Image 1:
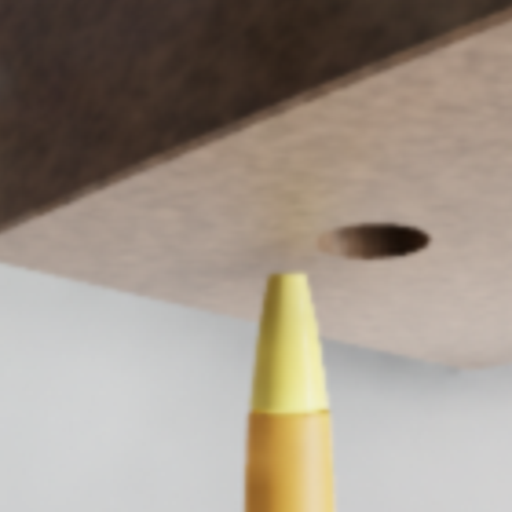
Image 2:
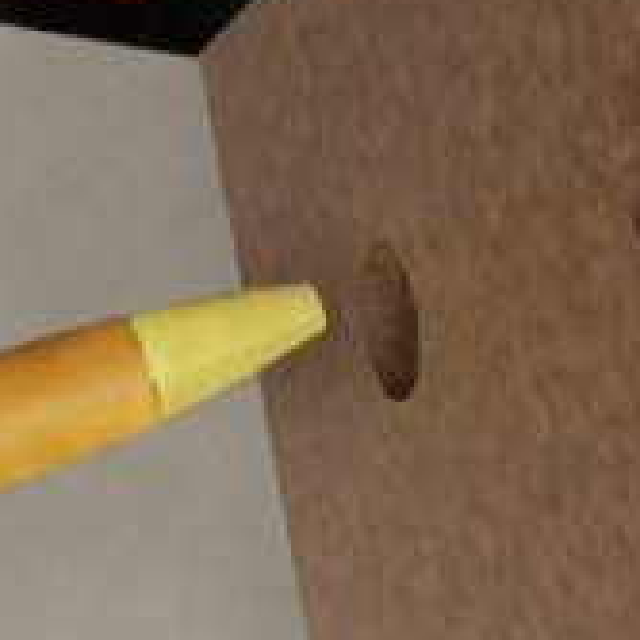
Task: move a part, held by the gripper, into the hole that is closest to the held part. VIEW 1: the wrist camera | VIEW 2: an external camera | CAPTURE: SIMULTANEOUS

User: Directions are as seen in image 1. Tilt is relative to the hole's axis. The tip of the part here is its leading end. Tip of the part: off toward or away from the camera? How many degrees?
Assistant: Toward, 14.1°
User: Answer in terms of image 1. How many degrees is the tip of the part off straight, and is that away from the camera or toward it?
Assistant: 14.1°, toward the camera
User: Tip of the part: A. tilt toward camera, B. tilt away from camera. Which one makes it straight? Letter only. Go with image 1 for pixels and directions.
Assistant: B
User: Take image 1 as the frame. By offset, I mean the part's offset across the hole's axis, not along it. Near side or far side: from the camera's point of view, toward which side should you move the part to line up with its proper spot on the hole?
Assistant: Near side
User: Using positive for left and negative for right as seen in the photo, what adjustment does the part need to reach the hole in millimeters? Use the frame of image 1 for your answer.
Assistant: -9.7 mm
